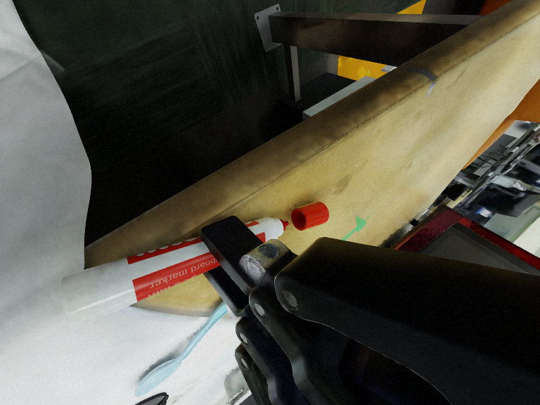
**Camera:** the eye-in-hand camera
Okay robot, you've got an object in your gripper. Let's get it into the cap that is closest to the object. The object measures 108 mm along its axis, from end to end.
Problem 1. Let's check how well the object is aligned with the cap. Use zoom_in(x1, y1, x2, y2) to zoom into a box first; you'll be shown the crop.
zoom_in(230, 180, 330, 280)
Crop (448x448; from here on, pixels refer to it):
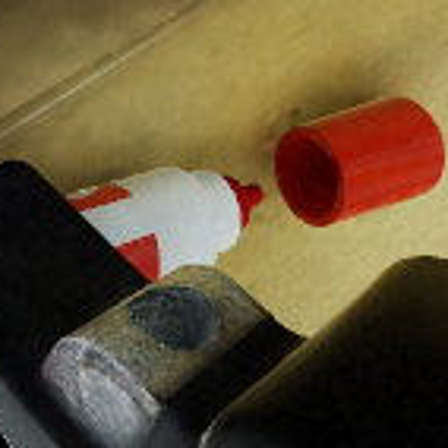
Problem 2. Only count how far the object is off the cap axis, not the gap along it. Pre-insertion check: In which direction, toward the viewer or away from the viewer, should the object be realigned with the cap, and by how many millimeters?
Toward the viewer, 4.2 mm
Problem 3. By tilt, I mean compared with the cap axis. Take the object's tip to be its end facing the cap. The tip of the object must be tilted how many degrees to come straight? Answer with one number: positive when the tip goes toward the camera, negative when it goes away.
+7°
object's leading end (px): (256, 193)
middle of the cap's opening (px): (306, 177)
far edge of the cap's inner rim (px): (281, 185)
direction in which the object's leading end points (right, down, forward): [0.75, -0.18, 0.64]
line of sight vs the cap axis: 50°
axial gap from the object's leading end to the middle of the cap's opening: 7.3 mm
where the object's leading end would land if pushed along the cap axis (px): (291, 182)
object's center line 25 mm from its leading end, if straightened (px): (122, 237)
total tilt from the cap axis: 7°
